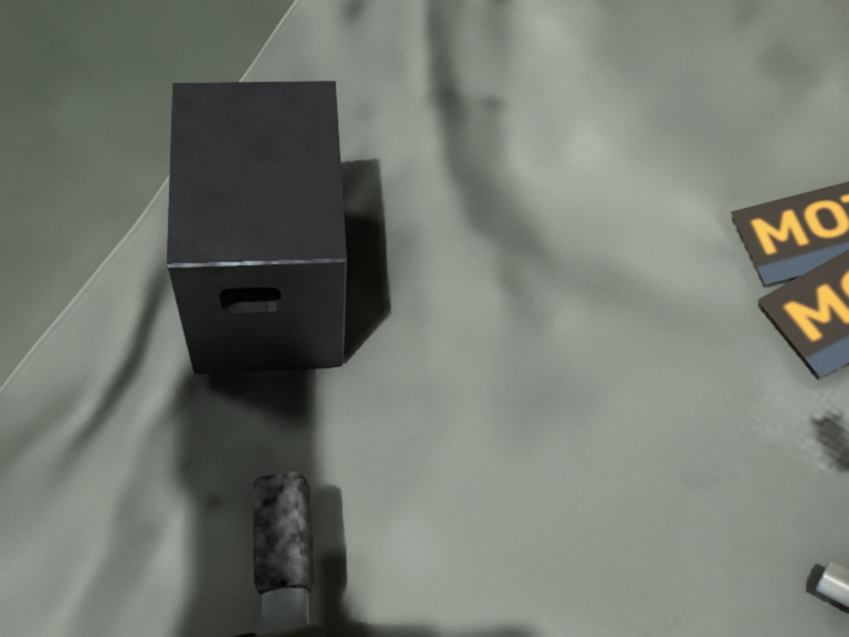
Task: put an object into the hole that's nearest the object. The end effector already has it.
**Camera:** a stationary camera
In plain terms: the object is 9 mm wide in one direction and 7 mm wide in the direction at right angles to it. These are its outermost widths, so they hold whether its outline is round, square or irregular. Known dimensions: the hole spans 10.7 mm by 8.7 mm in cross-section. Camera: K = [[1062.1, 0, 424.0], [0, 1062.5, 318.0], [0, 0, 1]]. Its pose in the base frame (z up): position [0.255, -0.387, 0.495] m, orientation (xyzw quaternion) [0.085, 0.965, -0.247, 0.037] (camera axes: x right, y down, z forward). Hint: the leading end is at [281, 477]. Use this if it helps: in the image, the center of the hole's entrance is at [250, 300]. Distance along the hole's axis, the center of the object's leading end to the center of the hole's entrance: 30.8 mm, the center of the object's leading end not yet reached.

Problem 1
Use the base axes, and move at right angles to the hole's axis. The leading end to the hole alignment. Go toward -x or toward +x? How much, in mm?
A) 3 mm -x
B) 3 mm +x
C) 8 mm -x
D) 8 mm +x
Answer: B
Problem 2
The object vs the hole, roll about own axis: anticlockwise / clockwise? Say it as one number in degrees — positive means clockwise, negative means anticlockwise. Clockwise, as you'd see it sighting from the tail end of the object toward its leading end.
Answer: -14.5
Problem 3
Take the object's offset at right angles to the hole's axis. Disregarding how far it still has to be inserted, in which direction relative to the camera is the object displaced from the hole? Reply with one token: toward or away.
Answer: away
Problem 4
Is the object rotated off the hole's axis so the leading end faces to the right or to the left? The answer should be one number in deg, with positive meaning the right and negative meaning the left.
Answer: -0.3
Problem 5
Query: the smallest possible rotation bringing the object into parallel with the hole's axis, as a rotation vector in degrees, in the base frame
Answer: [0, 0, 0]
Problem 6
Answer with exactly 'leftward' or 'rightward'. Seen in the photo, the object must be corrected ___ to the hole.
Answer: leftward
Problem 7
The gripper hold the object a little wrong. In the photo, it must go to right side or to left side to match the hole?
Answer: Left side
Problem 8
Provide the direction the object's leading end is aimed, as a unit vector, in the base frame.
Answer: [-0.05, -1.00, -0.01]
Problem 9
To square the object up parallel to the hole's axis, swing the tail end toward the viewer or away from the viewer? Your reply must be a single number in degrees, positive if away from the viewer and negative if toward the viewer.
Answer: 0.4
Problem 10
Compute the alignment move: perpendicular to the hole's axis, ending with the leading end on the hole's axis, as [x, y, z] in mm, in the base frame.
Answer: [3.0, -0.2, 7.3]
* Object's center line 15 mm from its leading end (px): [284, 564]
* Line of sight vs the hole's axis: 59.8°
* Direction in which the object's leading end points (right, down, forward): [-0.09, -0.87, 0.49]
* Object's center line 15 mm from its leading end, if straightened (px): [283, 564]
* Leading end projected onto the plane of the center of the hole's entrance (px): [277, 317]
